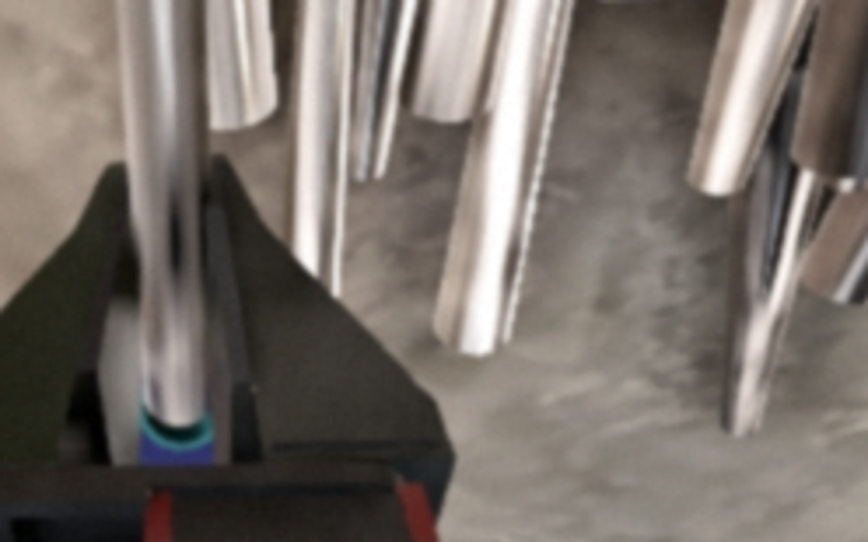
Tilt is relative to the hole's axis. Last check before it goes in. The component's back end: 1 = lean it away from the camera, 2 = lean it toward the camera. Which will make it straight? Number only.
2

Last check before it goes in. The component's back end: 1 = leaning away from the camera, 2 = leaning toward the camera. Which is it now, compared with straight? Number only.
1

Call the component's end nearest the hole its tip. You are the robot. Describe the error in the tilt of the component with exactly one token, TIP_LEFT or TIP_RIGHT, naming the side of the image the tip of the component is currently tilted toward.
TIP_LEFT

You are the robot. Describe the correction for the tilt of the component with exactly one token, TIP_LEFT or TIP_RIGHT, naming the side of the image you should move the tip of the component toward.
TIP_RIGHT

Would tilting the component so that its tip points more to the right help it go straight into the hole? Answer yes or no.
yes

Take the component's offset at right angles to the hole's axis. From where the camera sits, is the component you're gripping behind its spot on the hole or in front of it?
Behind

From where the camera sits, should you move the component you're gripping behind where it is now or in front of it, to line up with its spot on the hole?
In front

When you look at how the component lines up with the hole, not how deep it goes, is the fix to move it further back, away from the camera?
No
